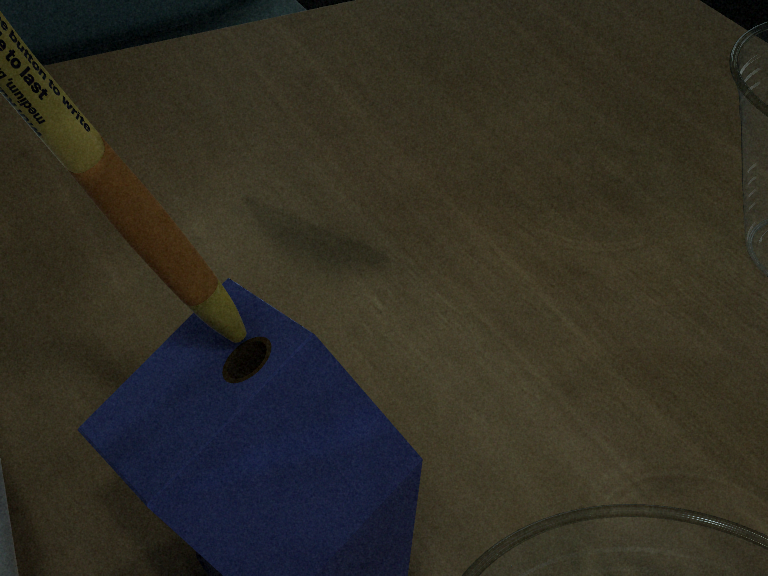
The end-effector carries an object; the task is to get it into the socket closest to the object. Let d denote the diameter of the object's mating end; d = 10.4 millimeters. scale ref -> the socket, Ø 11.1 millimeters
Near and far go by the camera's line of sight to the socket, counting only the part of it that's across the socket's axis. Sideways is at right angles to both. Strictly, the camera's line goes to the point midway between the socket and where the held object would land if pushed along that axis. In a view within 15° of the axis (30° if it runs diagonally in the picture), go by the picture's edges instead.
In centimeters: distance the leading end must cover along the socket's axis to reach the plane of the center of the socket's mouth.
0.21 cm
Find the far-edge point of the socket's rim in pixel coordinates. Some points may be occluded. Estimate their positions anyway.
(238, 350)
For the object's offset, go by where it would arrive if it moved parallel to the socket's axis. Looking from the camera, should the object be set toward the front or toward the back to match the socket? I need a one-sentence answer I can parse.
It should be set toward the front.
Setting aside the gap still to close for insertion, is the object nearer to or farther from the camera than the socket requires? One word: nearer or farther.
farther
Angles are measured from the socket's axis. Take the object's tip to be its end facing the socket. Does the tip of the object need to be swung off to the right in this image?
Yes.
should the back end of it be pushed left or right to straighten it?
left
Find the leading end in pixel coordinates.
(239, 336)
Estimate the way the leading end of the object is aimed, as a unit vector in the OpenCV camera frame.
[0.49, 0.67, 0.57]
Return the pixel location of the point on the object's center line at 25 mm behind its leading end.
(178, 264)
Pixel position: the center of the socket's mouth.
(246, 359)
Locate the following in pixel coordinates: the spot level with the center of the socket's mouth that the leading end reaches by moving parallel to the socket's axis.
(245, 342)
